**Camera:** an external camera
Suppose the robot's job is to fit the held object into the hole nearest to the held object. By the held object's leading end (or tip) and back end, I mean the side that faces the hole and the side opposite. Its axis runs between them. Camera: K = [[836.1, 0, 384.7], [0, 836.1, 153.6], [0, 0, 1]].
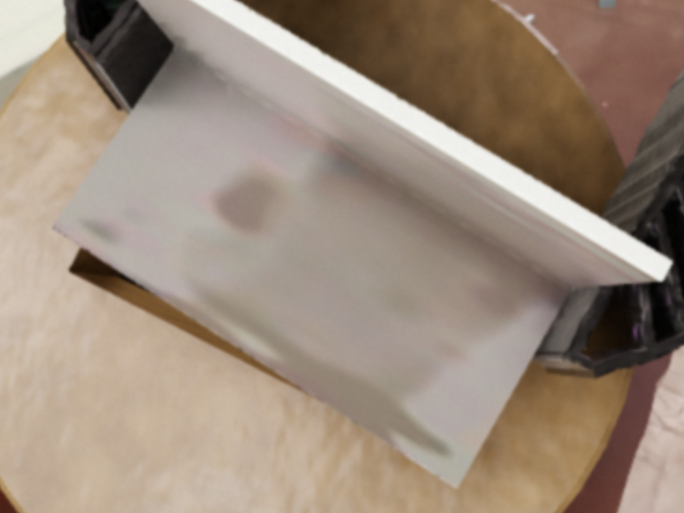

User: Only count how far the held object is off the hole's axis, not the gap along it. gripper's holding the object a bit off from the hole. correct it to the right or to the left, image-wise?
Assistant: to the left
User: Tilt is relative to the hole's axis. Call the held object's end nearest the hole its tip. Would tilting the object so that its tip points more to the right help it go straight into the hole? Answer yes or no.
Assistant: yes
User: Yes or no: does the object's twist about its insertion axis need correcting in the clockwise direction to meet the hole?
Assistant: No
